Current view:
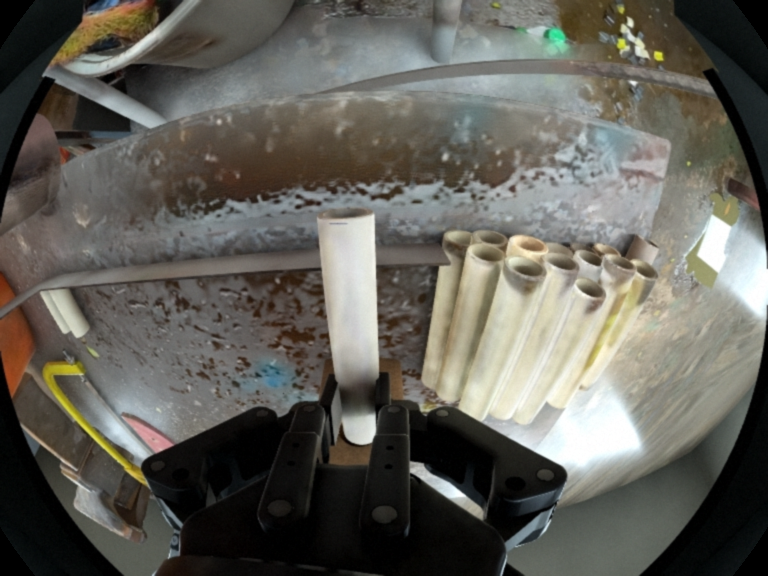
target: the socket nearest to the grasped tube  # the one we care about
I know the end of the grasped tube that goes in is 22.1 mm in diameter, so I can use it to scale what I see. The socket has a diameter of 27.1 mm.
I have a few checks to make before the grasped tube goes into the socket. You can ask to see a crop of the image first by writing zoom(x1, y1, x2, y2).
zoom(270, 320, 430, 480)
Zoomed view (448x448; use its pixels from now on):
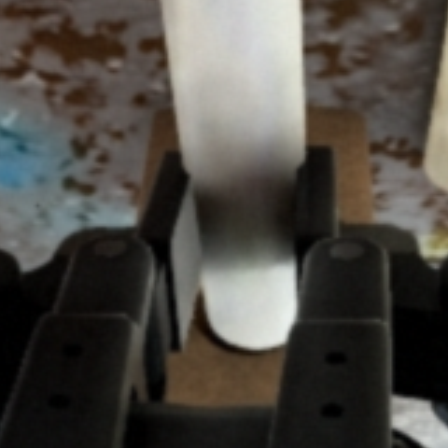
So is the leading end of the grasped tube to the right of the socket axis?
yes
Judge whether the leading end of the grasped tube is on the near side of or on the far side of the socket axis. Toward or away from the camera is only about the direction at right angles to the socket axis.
near side
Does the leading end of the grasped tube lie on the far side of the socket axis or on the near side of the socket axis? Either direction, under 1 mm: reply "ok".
near side
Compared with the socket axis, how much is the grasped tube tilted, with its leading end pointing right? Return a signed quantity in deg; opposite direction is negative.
0
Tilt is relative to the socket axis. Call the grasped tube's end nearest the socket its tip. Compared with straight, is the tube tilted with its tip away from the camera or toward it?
It's tilted with its tip toward the camera.
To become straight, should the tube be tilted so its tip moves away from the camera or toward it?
It should be tilted so its tip moves away from the camera.
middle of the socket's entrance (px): (249,298)
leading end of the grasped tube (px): (259,309)
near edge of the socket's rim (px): (254,355)
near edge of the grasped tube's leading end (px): (263,350)
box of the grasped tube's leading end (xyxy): [207, 271, 310, 350]
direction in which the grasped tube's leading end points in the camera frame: [0.02, 0.90, 0.43]
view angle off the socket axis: 18 degrees
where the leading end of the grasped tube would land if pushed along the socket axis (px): (259,319)
